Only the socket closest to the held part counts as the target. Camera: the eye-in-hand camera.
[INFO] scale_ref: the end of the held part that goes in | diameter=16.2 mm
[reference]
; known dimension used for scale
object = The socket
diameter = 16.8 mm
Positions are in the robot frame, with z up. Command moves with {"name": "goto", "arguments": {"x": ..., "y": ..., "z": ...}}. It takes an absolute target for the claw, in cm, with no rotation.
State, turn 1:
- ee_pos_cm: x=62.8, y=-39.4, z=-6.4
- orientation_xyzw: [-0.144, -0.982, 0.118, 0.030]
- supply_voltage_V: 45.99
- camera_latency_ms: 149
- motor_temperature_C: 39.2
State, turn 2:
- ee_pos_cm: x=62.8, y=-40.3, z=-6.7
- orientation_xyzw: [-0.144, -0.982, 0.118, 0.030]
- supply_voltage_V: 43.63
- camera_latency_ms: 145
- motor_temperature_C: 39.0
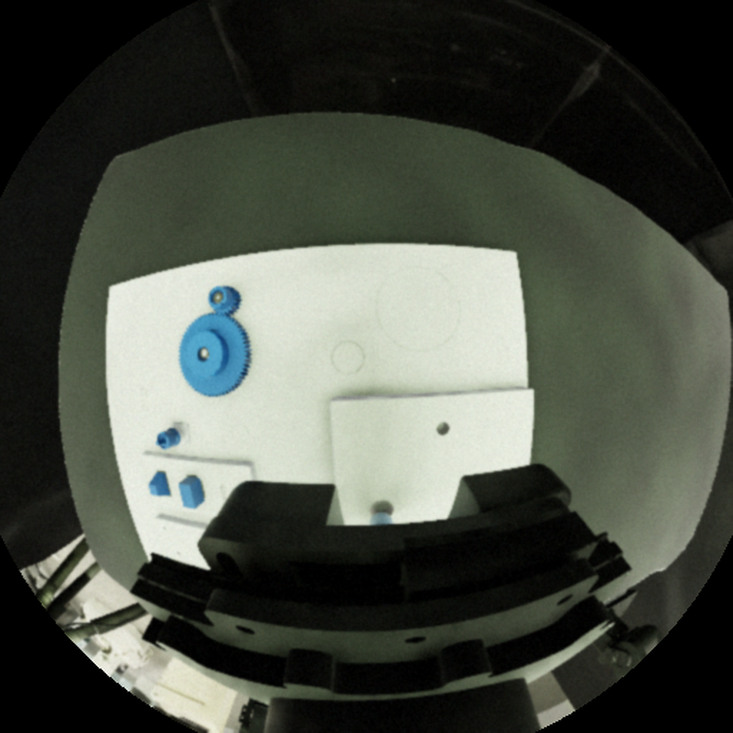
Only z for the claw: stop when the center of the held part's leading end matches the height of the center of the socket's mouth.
{"name": "goto", "arguments": {"x": 62.8, "y": -40.3, "z": -8.1}}

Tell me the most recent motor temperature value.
39.0 C

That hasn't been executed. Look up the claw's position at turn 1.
x=62.8, y=-39.4, z=-6.4
